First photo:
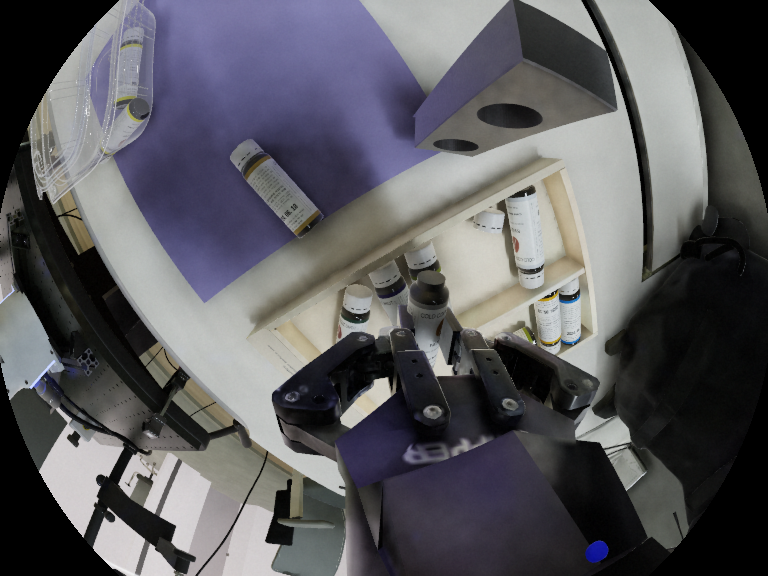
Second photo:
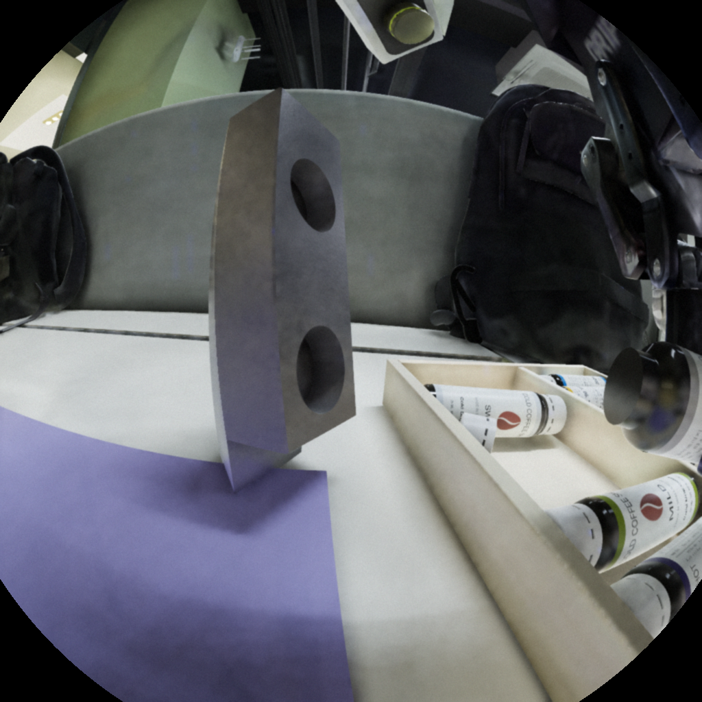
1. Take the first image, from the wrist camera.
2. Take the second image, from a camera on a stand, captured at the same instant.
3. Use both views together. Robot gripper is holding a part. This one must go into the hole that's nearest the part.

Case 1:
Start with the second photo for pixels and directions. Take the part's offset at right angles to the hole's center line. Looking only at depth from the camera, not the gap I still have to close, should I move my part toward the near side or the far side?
Toward the far side.
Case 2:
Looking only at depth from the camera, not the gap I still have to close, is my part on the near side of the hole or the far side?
It's on the near side.
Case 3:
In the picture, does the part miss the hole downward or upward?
It misses downward in the picture.
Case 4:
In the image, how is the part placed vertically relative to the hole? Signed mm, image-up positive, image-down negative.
-5 mm
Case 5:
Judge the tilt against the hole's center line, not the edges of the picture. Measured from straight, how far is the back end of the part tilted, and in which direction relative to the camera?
5.7°, away from the camera
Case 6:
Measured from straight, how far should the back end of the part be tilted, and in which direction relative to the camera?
5.7°, toward the camera
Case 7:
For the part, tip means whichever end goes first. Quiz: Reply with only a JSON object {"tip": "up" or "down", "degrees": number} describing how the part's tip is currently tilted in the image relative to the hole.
{"tip": "up", "degrees": 15.6}
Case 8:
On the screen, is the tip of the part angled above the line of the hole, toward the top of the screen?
Yes
